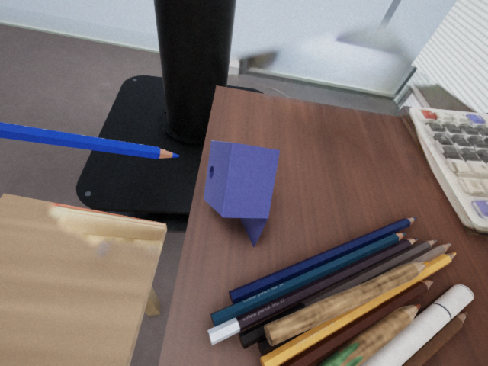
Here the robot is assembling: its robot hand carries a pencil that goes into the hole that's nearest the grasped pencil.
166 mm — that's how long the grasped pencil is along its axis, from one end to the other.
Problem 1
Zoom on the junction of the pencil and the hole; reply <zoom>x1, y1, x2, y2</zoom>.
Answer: <zoom>100, 100, 230, 230</zoom>
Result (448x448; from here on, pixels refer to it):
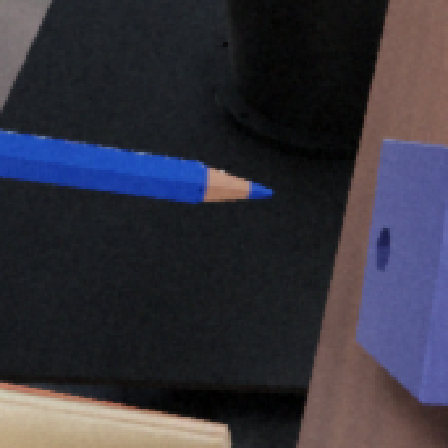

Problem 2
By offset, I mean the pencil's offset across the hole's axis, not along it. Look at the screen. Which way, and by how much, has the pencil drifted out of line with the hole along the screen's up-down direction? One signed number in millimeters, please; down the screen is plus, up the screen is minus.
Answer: -7.3 mm

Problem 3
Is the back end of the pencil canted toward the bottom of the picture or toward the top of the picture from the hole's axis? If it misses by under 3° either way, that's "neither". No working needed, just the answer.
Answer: neither

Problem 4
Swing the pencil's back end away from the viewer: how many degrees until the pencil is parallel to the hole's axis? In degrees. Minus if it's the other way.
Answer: 3

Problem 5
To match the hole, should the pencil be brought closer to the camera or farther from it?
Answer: Closer
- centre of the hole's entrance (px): [383, 249]
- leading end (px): [272, 193]
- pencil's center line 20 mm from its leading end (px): [144, 174]
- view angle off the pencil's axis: 77°
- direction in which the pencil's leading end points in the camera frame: [0.88, 0.10, 0.47]
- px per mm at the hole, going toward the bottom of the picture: 5.8
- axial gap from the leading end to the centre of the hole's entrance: 18.3 mm
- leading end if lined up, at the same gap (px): [274, 238]
